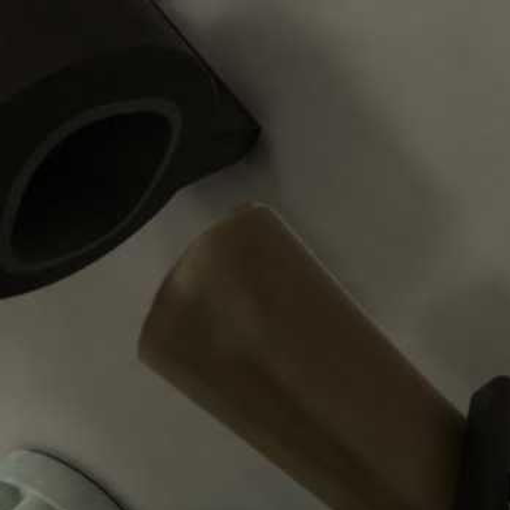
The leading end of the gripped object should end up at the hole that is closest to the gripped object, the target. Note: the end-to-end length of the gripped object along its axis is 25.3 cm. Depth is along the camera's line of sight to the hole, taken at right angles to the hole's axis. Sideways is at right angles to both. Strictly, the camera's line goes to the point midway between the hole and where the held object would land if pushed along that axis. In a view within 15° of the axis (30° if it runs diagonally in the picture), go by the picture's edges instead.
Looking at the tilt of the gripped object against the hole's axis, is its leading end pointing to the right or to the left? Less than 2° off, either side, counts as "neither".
Left

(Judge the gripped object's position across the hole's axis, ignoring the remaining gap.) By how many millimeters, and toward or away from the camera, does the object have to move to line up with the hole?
15.7 mm away from the camera.

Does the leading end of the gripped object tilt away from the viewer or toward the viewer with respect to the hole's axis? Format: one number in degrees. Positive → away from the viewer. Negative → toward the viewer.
6.2

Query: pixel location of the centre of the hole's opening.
(95, 192)

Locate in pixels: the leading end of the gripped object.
(196, 278)

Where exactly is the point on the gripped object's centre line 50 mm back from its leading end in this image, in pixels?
(418, 476)

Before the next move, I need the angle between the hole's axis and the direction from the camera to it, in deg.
67.4°

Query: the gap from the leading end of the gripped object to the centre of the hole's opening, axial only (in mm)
25.0 mm

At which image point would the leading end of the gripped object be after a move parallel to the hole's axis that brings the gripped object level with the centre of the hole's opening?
(68, 149)

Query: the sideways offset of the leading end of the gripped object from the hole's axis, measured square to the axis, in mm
15.8 mm
